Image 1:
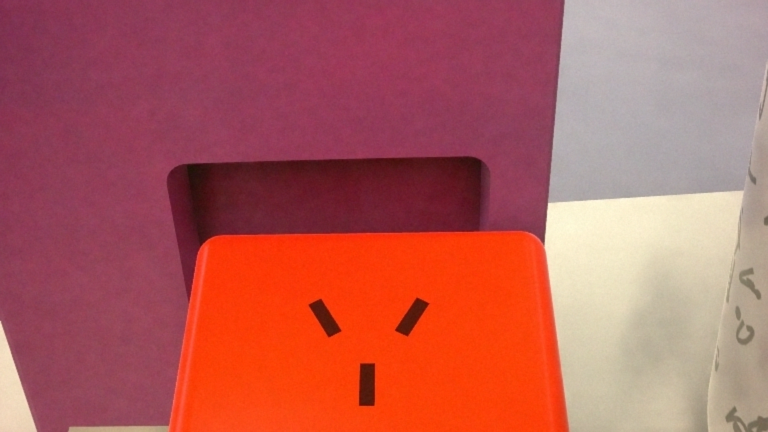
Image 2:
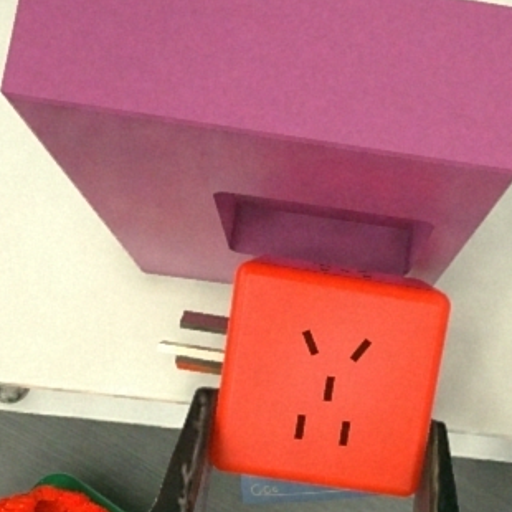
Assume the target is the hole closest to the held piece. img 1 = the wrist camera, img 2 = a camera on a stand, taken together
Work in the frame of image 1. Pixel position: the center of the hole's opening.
(336, 288)
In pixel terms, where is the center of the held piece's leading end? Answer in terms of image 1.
(376, 316)
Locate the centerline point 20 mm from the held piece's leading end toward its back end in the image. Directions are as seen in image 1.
(375, 408)
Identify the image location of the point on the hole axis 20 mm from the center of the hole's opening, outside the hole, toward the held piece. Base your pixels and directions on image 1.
(332, 353)
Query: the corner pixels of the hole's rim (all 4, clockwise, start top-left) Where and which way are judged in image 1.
(162, 163), (492, 155), (482, 393), (206, 399)
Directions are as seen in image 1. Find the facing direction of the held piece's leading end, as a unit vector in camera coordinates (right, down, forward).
[0.01, -0.78, 0.63]
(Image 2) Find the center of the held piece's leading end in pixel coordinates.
(344, 270)
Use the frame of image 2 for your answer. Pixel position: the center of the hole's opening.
(322, 239)
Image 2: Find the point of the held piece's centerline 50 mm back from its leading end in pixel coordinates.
(320, 425)
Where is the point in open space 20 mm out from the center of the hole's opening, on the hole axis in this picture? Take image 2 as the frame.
(313, 302)
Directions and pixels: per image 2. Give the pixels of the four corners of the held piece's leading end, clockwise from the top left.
(240, 259), (259, 252), (426, 279), (451, 292)
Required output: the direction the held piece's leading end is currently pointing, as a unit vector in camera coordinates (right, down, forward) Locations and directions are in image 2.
[0.16, -0.97, -0.16]
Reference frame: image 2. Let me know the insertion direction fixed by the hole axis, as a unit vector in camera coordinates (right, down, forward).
[0.12, -0.98, 0.14]
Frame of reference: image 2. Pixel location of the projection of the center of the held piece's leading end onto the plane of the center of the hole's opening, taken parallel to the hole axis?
(348, 243)
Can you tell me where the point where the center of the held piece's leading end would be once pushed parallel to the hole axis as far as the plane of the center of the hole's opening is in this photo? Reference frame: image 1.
(376, 289)
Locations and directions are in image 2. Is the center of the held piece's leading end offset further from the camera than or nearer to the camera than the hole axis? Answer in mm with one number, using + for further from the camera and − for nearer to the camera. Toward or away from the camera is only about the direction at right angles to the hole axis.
+1
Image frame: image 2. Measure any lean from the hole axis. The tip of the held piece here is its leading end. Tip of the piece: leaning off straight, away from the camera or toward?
Toward
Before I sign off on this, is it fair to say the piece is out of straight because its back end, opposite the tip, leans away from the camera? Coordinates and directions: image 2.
Yes
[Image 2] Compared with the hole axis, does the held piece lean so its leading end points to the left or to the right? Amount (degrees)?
right, 1°
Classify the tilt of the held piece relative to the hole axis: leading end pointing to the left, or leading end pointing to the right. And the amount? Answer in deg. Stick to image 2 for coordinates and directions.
right, 1°
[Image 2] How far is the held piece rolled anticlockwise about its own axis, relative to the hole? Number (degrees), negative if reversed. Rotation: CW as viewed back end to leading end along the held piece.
0
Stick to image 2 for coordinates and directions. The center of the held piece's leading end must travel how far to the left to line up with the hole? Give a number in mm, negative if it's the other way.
+8
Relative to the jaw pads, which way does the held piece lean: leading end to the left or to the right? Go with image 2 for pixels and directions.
right
